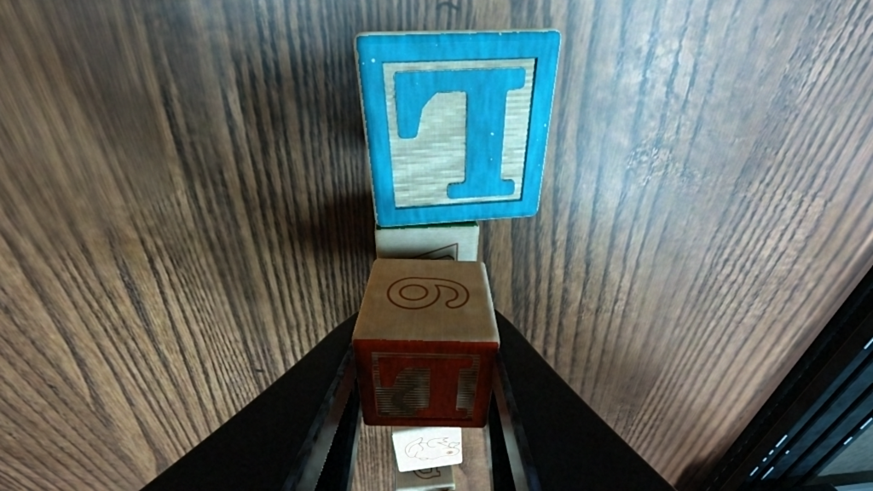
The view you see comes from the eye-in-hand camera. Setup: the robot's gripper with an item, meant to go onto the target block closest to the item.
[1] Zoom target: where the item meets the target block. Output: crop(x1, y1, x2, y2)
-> crop(270, 160, 570, 460)
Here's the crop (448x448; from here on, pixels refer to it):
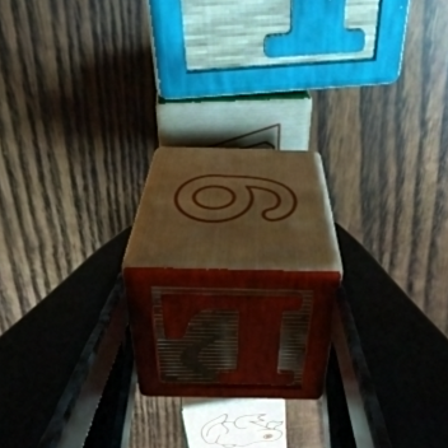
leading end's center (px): [236, 209]
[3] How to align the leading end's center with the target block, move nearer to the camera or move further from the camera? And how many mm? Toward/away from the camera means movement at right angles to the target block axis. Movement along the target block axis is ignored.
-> nearer, 5 mm
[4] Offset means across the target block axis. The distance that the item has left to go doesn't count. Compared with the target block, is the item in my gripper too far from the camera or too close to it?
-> It's too far from the camera.
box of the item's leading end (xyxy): [155, 143, 320, 266]
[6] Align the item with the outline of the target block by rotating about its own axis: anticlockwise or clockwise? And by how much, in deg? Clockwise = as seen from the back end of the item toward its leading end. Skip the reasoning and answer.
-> anticlockwise, 0.5°
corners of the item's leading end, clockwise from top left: [155, 143], [320, 147], [307, 266], [164, 263]
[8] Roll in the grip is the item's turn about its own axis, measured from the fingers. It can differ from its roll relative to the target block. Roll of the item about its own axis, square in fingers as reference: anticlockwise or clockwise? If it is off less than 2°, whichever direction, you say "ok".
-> ok
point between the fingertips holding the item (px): [235, 267]
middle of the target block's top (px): [235, 166]
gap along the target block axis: 7 mm
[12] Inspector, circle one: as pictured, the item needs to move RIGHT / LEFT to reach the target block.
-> Right
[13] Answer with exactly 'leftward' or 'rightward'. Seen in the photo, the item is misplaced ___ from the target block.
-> leftward
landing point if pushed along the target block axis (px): [233, 187]
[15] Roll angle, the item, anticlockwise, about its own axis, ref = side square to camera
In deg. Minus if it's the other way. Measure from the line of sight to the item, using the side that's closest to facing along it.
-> +1.1
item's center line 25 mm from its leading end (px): [232, 315]
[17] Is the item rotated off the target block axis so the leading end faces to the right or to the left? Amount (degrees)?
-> right, 6.7°
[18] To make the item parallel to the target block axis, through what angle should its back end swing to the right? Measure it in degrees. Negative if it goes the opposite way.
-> +6.7
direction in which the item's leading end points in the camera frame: [0.01, -0.51, 0.86]
